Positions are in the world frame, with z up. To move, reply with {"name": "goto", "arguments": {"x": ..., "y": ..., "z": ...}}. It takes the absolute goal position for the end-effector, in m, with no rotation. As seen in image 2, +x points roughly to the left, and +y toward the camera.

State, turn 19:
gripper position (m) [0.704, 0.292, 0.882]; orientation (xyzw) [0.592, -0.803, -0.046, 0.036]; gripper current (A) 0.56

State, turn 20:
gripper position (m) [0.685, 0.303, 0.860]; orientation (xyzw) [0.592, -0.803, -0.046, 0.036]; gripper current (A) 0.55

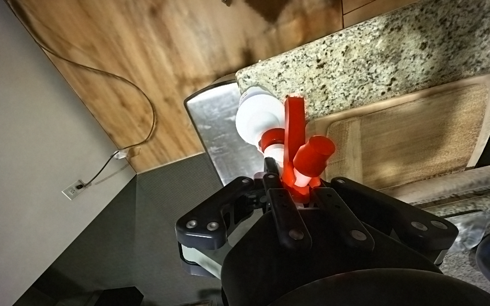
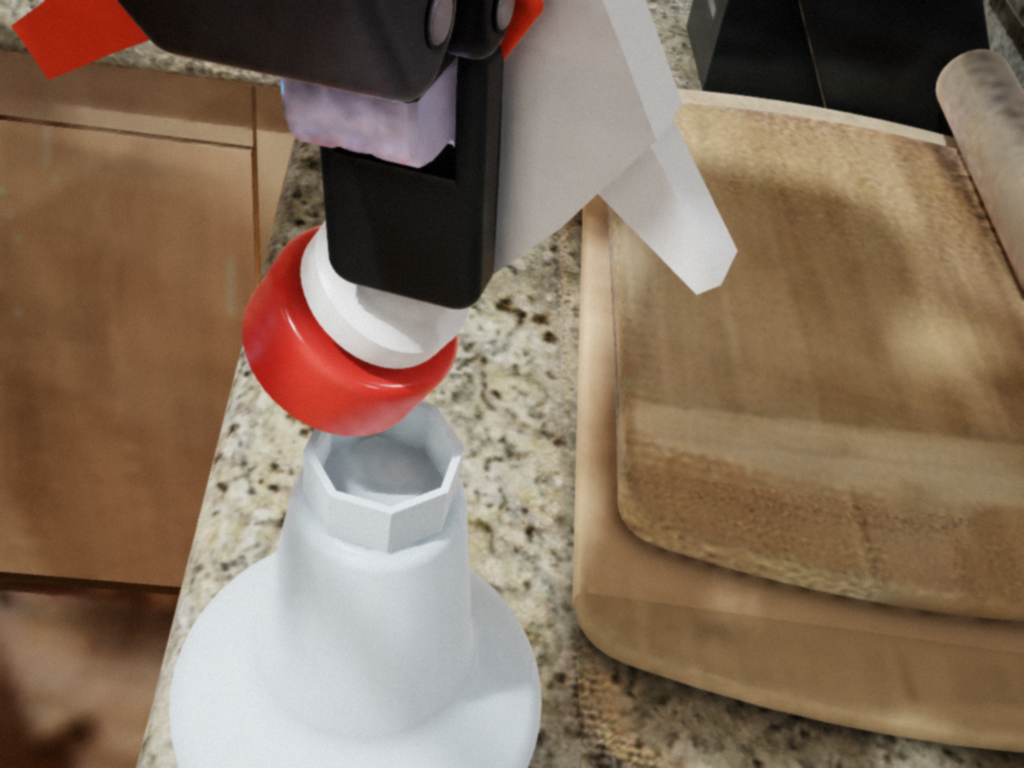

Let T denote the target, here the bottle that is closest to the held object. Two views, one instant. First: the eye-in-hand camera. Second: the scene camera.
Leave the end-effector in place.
{"name": "goto", "arguments": {"x": 0.685, "y": 0.303, "z": 0.860}}
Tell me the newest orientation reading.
[0.592, -0.803, -0.046, 0.036]
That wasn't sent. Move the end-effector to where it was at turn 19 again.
{"name": "goto", "arguments": {"x": 0.704, "y": 0.292, "z": 0.882}}
